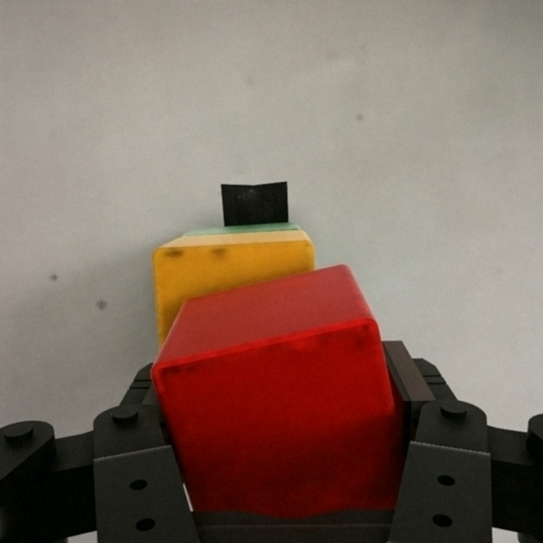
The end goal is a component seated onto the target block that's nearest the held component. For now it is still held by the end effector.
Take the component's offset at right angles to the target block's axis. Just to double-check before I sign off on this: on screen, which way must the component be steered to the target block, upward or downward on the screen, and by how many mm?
Upward, 8 mm
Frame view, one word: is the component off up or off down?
down
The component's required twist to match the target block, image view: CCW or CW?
CW
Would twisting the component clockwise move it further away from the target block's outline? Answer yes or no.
No
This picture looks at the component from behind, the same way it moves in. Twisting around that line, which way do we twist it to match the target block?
Clockwise.
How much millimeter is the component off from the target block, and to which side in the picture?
14 mm to the right
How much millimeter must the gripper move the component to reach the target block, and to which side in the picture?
14 mm to the left
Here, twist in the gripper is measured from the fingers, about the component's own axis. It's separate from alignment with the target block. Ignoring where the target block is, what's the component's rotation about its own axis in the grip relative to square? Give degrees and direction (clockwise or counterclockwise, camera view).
12° counterclockwise
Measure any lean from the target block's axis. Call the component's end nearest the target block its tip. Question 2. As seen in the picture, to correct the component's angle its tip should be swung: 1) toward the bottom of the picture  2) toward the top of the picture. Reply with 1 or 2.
1
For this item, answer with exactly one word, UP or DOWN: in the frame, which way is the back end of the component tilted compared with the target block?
DOWN
